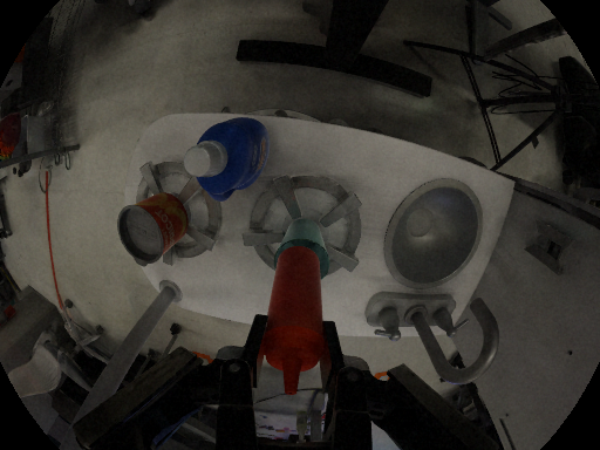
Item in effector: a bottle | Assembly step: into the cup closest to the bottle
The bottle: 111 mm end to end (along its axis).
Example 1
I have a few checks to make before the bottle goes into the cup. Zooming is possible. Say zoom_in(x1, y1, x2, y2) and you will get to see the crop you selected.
zoom_in(190, 180, 400, 390)
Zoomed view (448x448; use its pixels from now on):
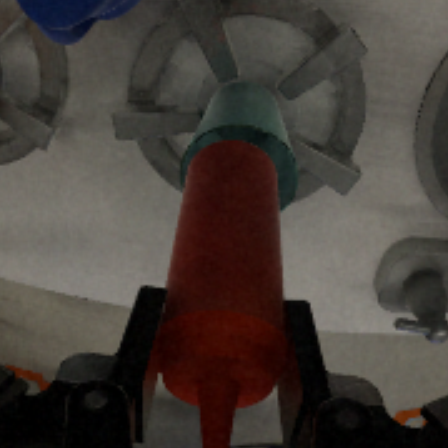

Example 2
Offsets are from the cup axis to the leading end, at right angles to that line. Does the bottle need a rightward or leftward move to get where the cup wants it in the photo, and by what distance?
Rightward, 2.7 mm

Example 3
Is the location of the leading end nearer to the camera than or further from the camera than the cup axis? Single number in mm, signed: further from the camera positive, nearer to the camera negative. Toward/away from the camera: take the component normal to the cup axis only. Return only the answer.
-5.4

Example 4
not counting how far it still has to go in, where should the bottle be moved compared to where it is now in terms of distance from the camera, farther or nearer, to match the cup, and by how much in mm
farther, 5.4 mm

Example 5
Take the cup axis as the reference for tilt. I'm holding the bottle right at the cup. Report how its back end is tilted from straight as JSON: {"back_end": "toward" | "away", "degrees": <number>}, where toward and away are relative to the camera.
{"back_end": "away", "degrees": 3}

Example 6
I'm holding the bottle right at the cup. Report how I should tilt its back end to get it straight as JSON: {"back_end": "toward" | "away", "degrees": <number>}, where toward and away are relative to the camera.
{"back_end": "toward", "degrees": 3}

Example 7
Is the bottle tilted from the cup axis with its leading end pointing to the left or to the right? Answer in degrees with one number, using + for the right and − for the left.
0

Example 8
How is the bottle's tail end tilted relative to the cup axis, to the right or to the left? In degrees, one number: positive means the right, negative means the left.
0
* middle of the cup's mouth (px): (238, 178)
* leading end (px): (232, 177)
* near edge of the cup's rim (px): (242, 126)
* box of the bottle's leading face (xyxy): [187, 138, 277, 212]
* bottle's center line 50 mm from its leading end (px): (226, 268)
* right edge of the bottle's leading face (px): (276, 180)
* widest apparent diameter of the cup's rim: 114 px
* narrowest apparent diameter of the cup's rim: 96 px
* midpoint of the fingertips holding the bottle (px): (221, 320)
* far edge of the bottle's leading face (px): (229, 212)
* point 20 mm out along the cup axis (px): (237, 205)
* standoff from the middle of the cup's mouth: 8.5 mm
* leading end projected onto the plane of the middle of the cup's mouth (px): (233, 166)
